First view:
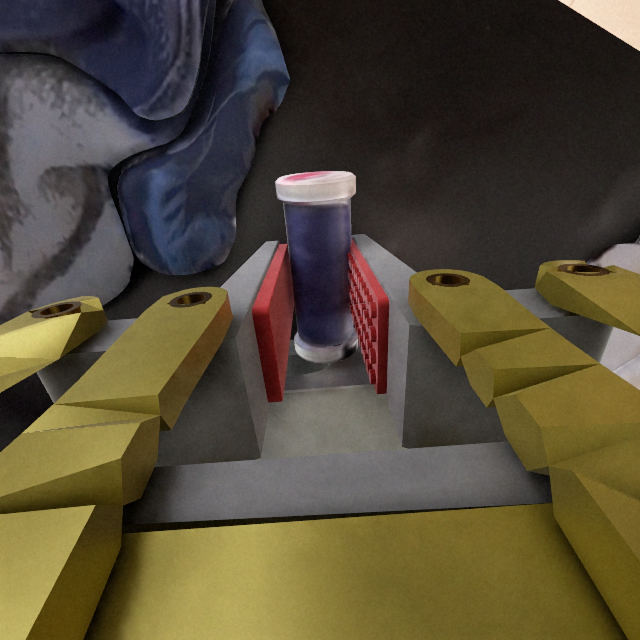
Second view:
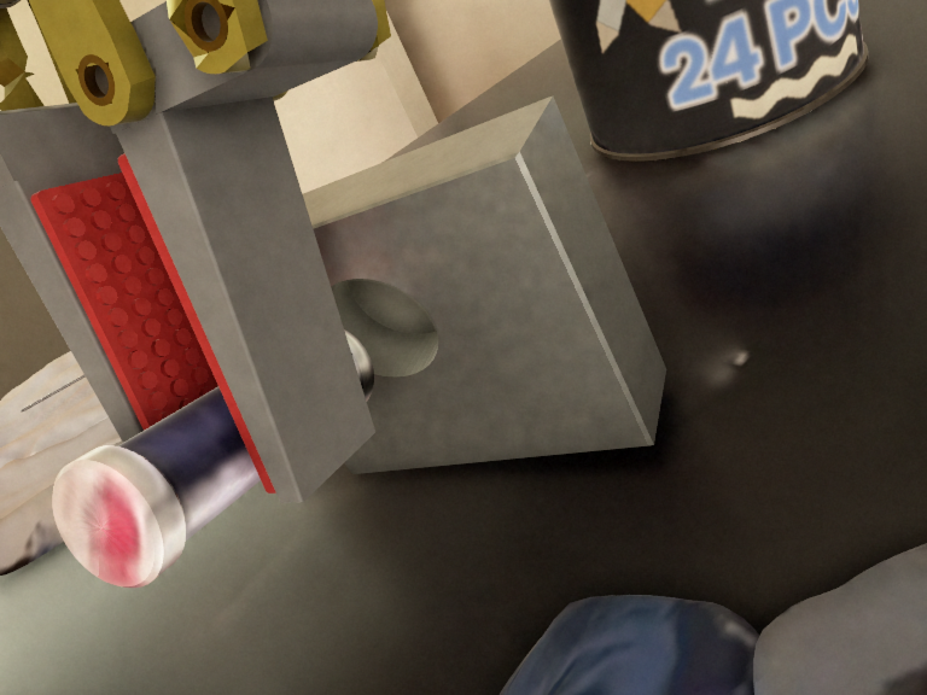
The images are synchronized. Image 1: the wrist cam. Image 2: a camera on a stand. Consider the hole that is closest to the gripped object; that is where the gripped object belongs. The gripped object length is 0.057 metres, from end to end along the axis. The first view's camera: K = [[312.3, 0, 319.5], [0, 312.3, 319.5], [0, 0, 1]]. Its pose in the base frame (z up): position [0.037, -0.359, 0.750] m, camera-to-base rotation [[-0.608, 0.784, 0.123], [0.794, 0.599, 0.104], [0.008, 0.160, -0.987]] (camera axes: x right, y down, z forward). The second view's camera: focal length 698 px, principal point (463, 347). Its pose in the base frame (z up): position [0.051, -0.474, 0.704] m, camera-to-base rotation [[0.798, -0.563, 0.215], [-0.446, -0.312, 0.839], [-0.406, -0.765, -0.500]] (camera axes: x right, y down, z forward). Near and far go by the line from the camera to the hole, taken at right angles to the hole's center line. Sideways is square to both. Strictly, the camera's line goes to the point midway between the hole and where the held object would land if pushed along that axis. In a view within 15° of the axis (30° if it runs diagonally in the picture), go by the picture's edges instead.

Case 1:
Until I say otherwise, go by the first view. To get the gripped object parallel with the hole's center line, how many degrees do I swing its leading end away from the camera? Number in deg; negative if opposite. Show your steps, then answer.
If it were straight, the gripped object would be seen about 76° from end-on
It's seen about 53° from end-on
Its rear end leans 76 - 53 = 23° towards the camera, so its leading end points away from the camera
Final answer: -23
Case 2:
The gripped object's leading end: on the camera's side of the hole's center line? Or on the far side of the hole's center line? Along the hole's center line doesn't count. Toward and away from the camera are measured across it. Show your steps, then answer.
The first view: leading end at (326, 346), hole at (292, 364)
The second view: leading end at (330, 369), hole at (375, 330)
Let g be the gap along the axis, d the offset away from the first view's camera, and s the offset to the right in the first view
s ≈ 12.8 mm
In the first view it looks 5.3 mm out along the axis: 0.96 g + 0.29 d - 0.02 s = 5.3
In the second view it looks -3.4 mm across the axis (right is positive): 0.84 d - 0.55 s = -3.4
Solving: g = 4.5 mm, d = 4.3 mm
Final answer: Far side
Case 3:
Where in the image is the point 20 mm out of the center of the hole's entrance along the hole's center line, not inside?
(288, 308)
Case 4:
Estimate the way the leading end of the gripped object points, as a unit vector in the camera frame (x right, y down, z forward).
[0.06, 0.85, 0.53]
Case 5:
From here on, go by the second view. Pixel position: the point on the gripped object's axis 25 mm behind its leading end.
(247, 412)
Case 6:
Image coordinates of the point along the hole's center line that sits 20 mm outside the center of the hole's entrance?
(331, 397)
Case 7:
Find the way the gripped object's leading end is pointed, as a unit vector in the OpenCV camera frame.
[0.44, -0.29, 0.85]
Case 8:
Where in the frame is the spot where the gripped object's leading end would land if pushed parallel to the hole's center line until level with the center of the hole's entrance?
(339, 356)
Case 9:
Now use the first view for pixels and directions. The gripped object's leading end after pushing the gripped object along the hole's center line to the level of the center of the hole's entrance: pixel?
(327, 358)
